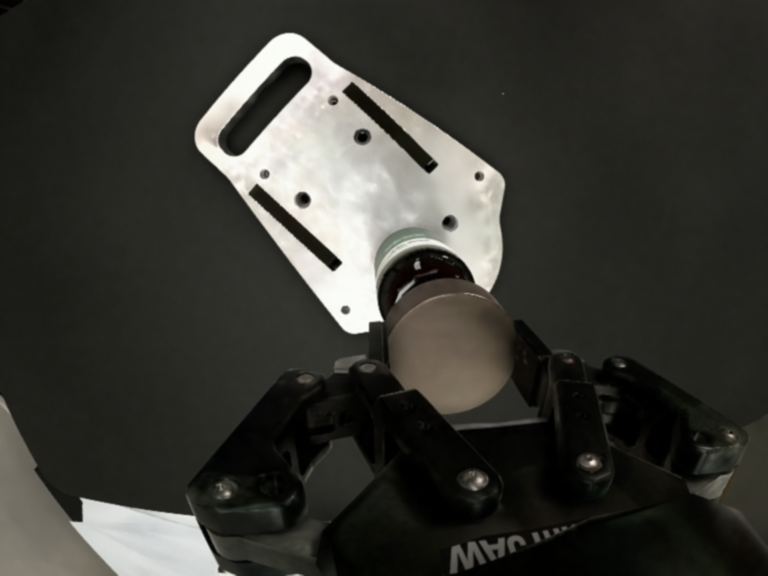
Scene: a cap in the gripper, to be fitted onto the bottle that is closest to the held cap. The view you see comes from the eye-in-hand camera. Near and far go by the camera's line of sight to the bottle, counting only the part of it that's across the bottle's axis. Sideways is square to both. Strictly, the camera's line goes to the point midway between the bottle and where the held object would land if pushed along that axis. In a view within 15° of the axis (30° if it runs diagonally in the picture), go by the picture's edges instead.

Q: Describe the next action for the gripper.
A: Shift the cap 1 mm right and 11 mm farther from the camera. Then push it straight on.

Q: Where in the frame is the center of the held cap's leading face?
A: (445, 338)

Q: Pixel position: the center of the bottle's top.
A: (435, 313)

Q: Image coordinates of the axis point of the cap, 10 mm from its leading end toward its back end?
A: (449, 349)

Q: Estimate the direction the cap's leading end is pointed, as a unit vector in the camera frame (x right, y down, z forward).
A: [-0.02, -0.33, 0.94]

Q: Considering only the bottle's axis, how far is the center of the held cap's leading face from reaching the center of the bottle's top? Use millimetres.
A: 55 mm

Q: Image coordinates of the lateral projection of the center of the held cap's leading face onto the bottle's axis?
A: (455, 359)

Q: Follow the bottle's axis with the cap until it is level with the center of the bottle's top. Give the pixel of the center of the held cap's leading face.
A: (426, 296)
